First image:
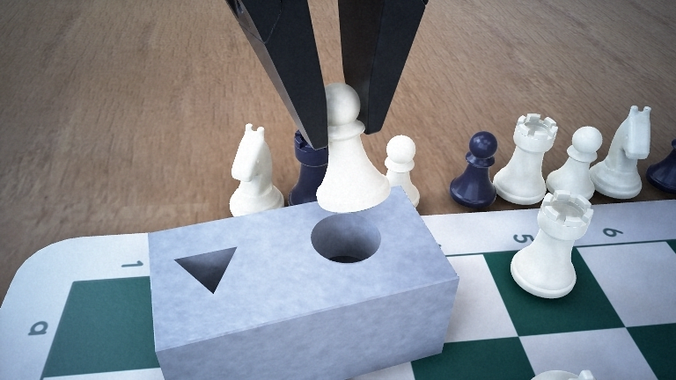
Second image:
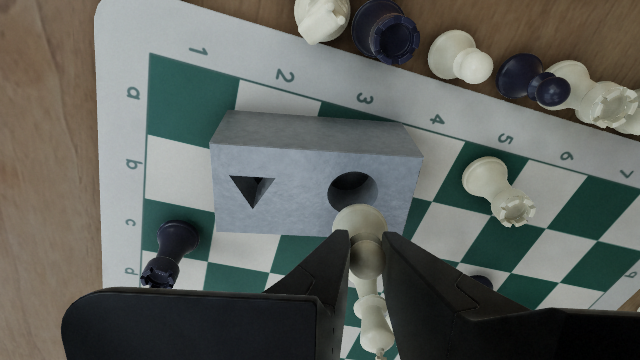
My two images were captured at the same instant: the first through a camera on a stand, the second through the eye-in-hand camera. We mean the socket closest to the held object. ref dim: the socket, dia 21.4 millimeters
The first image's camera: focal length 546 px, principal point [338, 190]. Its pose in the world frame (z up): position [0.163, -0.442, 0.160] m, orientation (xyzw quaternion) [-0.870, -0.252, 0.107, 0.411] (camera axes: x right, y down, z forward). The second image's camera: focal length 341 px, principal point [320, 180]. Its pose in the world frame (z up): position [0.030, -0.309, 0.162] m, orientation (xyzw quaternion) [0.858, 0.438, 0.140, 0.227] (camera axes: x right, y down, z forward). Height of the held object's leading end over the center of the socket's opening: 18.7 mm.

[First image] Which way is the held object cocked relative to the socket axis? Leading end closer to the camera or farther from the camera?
closer
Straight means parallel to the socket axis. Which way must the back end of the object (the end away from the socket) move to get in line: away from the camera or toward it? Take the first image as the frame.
Toward it
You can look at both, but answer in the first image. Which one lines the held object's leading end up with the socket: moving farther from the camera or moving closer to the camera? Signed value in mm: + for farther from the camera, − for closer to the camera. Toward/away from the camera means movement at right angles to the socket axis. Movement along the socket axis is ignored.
+3
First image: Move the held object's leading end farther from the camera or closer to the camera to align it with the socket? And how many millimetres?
3 mm farther
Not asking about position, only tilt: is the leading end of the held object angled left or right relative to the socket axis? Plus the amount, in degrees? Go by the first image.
12° right
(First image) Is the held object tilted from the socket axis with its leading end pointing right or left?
right
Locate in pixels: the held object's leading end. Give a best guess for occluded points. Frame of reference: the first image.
[354, 197]
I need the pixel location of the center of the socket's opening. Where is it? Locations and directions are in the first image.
[345, 237]
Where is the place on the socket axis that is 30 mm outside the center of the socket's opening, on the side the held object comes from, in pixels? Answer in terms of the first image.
[349, 157]
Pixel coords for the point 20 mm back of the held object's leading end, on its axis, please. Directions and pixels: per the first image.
[342, 129]
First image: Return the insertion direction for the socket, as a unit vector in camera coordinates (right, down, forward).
[-0.02, 0.77, 0.64]
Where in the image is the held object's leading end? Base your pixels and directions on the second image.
[359, 228]
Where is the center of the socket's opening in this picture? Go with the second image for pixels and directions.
[352, 193]
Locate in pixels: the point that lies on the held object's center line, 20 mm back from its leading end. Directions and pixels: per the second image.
[364, 250]
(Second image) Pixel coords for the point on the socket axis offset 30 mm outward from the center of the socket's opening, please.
[363, 241]
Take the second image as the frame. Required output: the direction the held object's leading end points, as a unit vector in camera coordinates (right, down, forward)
[0.03, -0.21, 0.98]
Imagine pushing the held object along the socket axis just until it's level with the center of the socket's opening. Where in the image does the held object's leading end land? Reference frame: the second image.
[353, 201]
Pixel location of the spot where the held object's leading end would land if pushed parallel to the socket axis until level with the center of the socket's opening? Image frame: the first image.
[352, 244]
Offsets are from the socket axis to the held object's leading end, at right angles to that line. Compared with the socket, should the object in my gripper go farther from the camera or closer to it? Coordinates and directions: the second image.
It should go closer to the camera.
